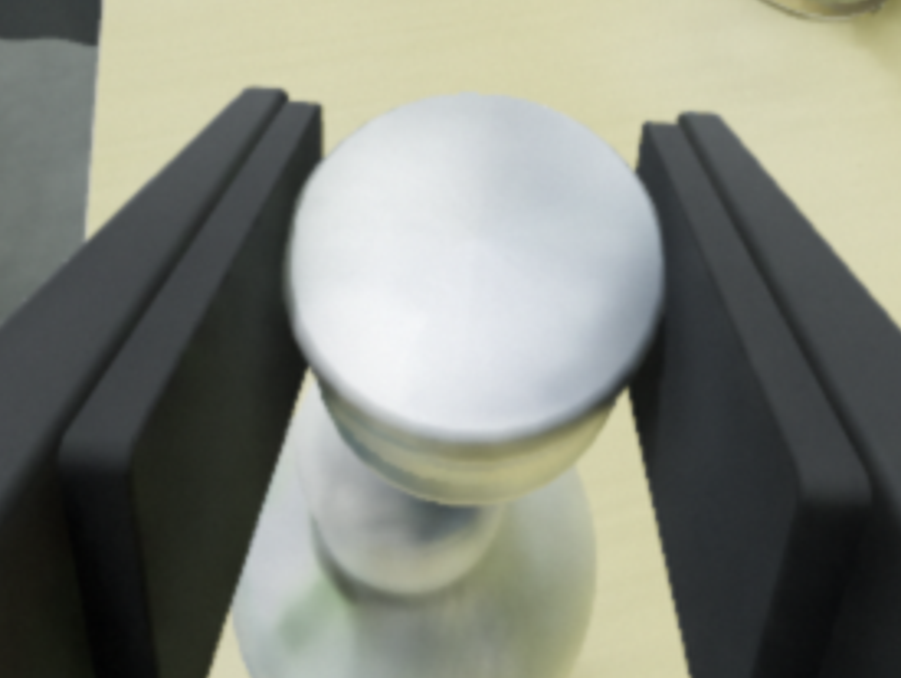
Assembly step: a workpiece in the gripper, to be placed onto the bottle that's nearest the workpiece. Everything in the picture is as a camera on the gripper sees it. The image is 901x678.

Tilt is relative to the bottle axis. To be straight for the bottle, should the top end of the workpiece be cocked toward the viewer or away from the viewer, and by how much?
Away from the viewer, 5°
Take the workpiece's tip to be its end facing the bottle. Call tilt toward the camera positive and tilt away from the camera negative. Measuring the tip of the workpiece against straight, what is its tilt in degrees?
-5°
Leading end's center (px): [469, 343]
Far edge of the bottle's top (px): [407, 328]
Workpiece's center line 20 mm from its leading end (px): [476, 253]
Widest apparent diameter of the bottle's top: 231 px
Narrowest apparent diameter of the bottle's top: 218 px
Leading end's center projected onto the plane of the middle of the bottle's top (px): [463, 438]
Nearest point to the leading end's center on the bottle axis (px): [397, 336]
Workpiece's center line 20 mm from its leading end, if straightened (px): [477, 234]
